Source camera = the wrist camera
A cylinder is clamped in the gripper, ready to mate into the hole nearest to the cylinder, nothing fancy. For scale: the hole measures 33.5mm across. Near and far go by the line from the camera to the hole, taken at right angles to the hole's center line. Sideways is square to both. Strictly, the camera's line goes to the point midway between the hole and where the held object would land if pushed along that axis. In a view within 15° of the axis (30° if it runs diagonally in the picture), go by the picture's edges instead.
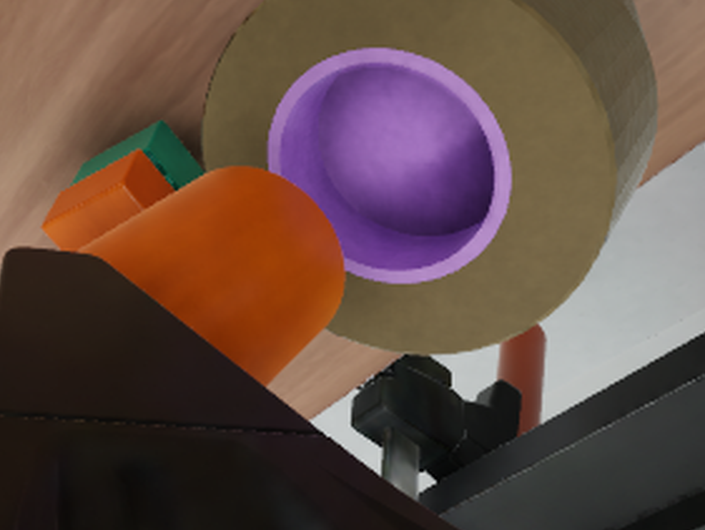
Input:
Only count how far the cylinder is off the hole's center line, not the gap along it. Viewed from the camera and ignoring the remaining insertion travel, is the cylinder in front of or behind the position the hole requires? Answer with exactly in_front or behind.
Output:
behind
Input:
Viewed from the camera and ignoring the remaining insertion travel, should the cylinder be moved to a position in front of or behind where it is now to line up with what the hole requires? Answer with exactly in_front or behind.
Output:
in_front
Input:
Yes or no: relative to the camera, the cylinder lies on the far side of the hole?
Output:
Yes
